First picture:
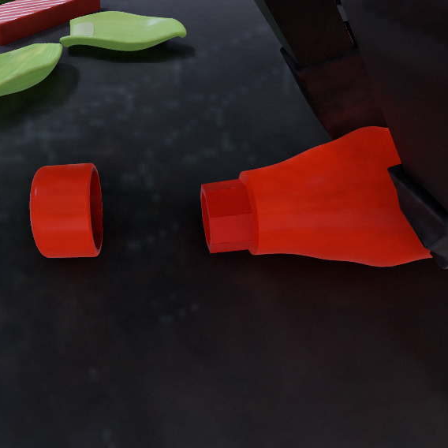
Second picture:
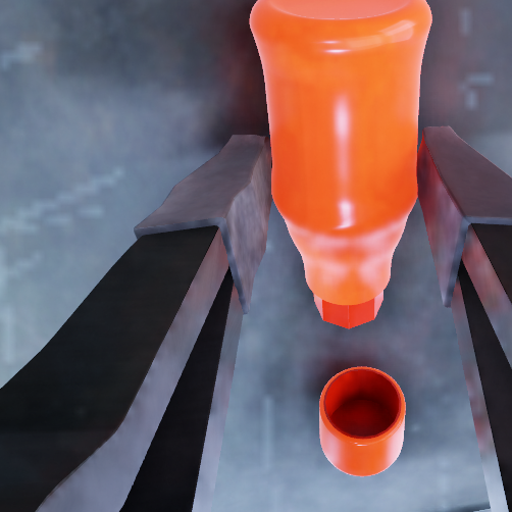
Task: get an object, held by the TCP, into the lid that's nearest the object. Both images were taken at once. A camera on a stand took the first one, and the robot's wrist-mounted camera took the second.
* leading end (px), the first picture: [205, 218]
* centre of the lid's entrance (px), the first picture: [96, 209]
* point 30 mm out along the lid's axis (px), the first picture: [241, 203]
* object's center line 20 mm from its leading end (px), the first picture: [300, 206]
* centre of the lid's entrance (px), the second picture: [362, 401]
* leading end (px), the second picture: [348, 299]
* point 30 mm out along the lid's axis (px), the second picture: [364, 302]
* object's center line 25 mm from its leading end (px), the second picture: [346, 215]
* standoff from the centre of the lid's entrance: 23.9 mm
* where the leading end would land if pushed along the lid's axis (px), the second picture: [348, 375]
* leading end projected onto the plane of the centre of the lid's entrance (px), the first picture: [102, 223]
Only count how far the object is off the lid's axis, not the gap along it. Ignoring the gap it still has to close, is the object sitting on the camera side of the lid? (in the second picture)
No
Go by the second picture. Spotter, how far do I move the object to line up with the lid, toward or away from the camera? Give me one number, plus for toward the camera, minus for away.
+7.2 mm
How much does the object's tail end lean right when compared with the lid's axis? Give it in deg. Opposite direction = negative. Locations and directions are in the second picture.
-1
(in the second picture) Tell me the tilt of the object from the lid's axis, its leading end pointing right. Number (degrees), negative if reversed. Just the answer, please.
1
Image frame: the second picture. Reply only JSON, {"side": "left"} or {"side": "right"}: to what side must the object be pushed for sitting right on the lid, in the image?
{"side": "right"}
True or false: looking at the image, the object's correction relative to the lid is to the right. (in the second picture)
True
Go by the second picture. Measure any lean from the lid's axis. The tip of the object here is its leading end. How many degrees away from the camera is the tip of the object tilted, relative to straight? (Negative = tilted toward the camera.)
6°
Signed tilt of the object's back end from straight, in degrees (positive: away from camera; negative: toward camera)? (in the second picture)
-6°
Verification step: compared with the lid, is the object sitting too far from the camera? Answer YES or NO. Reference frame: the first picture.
YES
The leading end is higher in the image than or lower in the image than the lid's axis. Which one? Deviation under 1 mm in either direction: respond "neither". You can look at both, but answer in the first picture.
lower
